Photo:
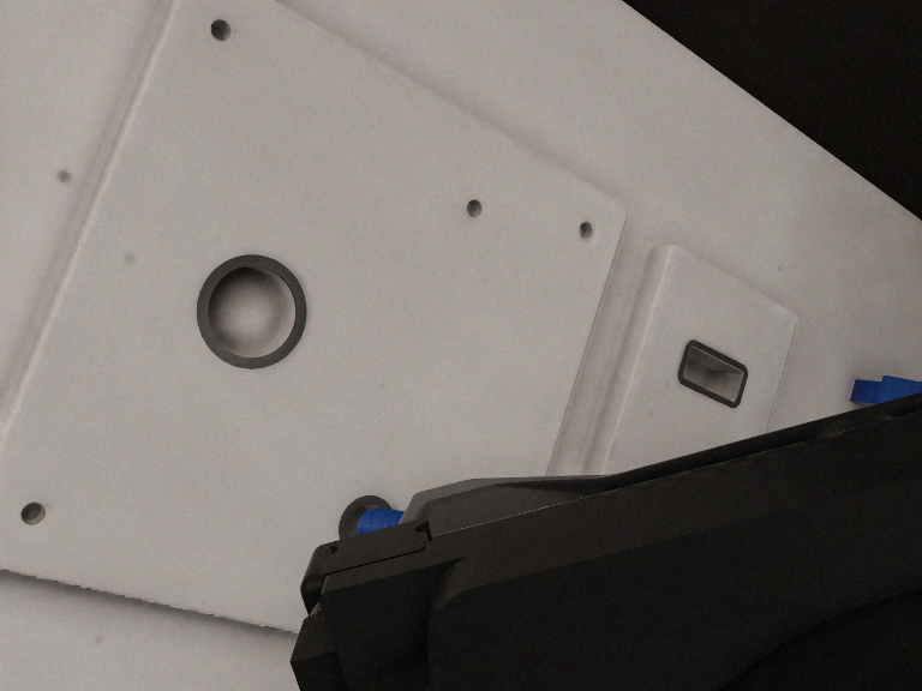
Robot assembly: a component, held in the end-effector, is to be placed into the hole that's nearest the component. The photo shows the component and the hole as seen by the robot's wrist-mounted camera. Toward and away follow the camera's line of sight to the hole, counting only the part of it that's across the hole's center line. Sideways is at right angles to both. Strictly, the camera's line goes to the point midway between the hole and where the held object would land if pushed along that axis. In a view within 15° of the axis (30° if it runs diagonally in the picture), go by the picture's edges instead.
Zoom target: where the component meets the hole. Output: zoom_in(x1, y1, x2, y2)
zoom_in(310, 440, 440, 570)
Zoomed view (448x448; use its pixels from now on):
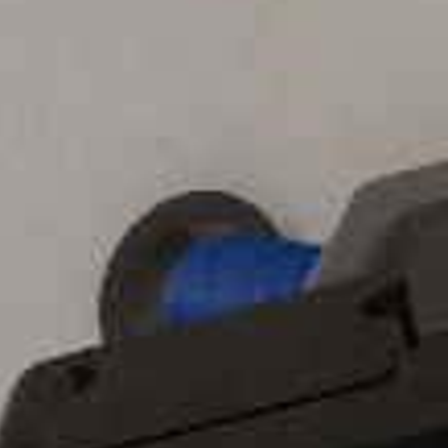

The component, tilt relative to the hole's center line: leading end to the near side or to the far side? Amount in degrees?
3° to the near side

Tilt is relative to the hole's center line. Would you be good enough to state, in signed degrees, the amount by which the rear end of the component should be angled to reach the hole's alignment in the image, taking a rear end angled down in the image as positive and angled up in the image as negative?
+8°

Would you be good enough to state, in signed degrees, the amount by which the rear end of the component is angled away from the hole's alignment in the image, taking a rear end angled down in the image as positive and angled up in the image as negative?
-8°

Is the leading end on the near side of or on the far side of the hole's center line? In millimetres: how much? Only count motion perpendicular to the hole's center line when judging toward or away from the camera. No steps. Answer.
0.3 mm to the near side

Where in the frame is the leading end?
[221, 303]

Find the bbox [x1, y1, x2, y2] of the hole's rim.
[128, 222, 263, 373]

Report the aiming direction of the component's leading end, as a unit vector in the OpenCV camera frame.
[-0.62, 0.06, 0.79]

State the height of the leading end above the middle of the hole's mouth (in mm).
3.4

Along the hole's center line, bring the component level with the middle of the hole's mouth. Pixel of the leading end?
[195, 291]

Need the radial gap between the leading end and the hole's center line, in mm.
0.4
